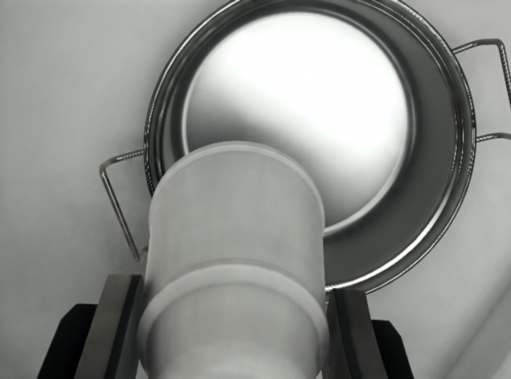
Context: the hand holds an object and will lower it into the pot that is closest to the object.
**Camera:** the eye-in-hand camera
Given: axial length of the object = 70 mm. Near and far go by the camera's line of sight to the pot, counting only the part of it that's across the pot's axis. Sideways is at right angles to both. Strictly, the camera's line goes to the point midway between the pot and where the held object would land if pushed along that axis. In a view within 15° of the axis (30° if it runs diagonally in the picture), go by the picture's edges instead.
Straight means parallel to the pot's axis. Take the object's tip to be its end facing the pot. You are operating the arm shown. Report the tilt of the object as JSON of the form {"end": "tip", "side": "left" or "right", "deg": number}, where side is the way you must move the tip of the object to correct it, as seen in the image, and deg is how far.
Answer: {"end": "tip", "side": "left", "deg": 8.0}
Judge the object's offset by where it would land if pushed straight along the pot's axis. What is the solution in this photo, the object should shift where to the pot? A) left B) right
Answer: B
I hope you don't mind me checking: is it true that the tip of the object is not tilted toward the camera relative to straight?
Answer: No
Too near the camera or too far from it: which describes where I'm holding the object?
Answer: Too far from it.
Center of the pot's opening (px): (316, 154)
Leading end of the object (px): (238, 219)
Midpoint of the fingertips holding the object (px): (234, 309)
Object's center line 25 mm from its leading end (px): (236, 273)
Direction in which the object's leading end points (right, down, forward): [-0.07, -0.46, 0.89]
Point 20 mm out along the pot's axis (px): (329, 172)
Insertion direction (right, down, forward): [-0.15, -0.29, 0.95]
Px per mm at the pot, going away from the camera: 3.3
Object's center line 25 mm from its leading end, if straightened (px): (244, 255)
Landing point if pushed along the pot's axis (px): (233, 196)
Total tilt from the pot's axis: 11.3 degrees
